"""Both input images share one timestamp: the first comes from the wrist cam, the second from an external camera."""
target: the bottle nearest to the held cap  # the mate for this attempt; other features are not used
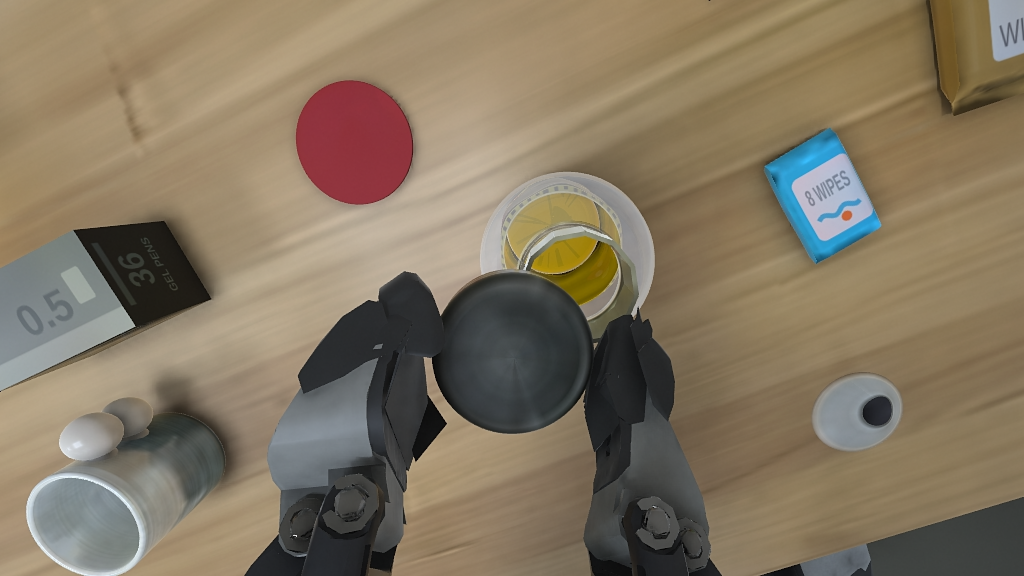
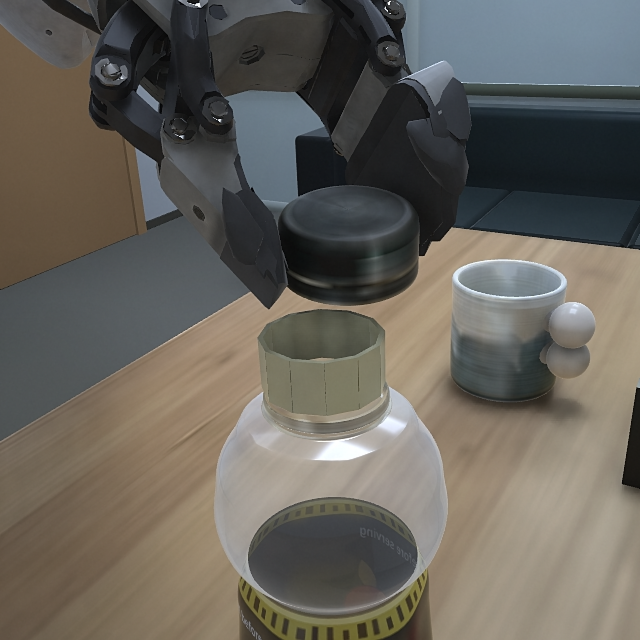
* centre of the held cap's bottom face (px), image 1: (510,341)
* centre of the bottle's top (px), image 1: (579,290)
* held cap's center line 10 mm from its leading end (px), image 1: (512,349)
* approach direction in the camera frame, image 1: [0.05, -0.23, 0.97]
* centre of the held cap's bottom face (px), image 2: (348,269)
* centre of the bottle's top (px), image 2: (321,334)
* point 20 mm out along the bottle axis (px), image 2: (318,266)
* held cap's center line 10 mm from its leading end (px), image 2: (348,240)
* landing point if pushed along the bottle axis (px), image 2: (349,302)
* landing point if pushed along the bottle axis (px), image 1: (512,329)
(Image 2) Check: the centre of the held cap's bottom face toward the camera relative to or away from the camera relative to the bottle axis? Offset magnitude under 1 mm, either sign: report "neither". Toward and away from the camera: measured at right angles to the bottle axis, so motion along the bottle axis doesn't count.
away
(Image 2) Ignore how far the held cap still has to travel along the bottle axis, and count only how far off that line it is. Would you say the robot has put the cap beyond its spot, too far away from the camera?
Yes
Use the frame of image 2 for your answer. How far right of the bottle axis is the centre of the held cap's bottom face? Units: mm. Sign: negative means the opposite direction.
8.6
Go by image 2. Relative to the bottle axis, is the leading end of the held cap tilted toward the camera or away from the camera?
away
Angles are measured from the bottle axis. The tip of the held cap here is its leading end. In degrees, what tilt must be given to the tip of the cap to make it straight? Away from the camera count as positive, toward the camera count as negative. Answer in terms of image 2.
-10°
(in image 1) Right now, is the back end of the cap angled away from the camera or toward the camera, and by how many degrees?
Toward the camera, 8 degrees
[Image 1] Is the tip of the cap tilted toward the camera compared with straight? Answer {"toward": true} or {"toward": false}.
{"toward": false}
